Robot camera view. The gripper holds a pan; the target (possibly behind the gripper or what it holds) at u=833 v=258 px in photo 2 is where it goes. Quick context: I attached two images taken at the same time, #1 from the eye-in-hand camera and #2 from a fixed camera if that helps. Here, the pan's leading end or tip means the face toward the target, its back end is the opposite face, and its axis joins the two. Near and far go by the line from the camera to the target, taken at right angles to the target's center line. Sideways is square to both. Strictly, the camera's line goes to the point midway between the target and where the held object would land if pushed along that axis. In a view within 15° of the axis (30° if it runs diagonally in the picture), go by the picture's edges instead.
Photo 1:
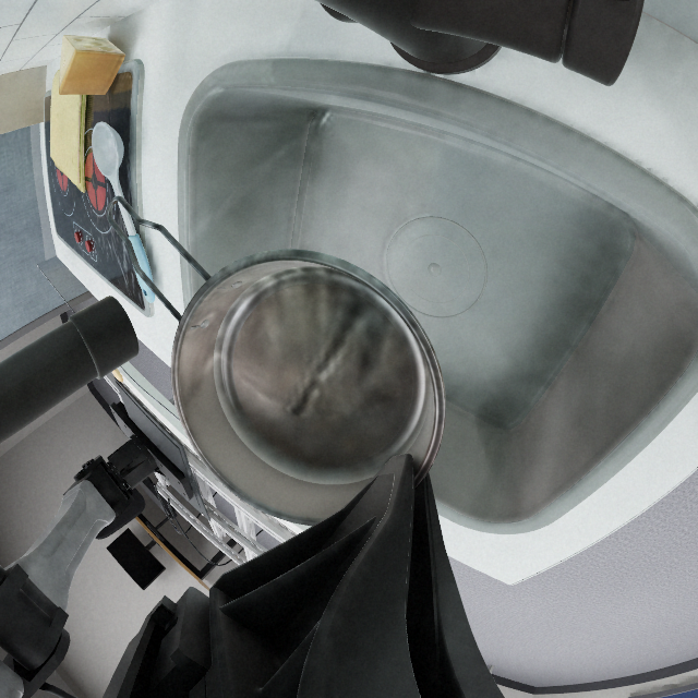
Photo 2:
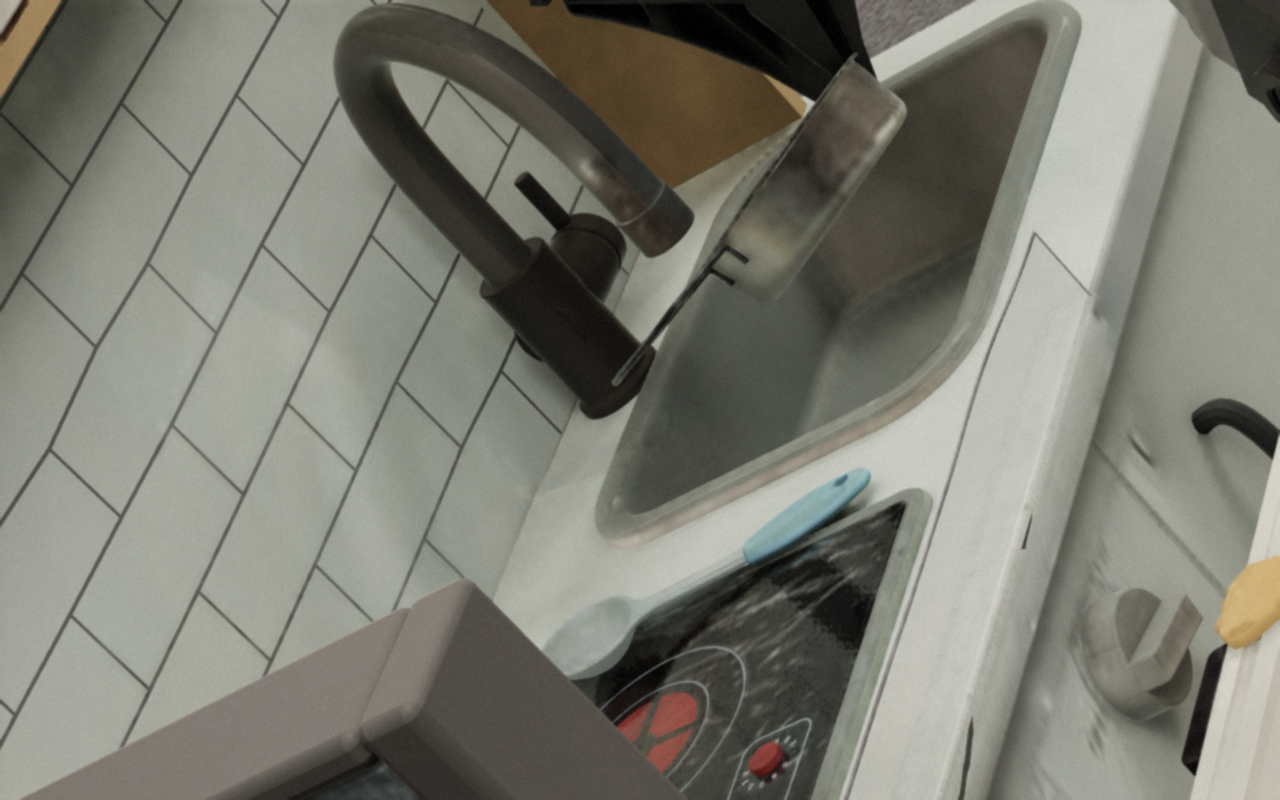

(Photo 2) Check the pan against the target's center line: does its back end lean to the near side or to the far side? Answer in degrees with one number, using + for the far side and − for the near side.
22
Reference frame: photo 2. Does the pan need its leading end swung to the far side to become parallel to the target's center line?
yes
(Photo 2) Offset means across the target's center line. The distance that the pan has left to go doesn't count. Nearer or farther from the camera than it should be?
nearer
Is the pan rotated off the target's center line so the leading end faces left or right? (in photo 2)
right
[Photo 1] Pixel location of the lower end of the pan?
(316, 380)
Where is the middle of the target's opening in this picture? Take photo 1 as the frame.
(363, 324)
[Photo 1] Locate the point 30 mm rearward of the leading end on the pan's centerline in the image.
(285, 409)
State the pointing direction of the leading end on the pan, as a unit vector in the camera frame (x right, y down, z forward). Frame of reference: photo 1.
[0.24, -0.22, 0.95]
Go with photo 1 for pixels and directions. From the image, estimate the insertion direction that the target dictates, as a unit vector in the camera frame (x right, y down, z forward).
[0.51, -0.48, 0.72]
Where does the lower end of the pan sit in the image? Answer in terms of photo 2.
(841, 209)
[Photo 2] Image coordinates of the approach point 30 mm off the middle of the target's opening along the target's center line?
(781, 201)
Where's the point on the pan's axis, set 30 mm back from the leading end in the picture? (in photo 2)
(774, 161)
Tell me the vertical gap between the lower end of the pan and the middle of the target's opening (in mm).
18.6 mm
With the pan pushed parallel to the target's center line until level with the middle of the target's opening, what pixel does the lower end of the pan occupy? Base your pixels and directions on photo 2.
(873, 245)
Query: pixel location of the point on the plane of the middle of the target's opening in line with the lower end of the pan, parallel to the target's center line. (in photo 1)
(340, 357)
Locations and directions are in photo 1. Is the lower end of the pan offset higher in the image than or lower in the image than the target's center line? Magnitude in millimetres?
lower, 4.0 mm
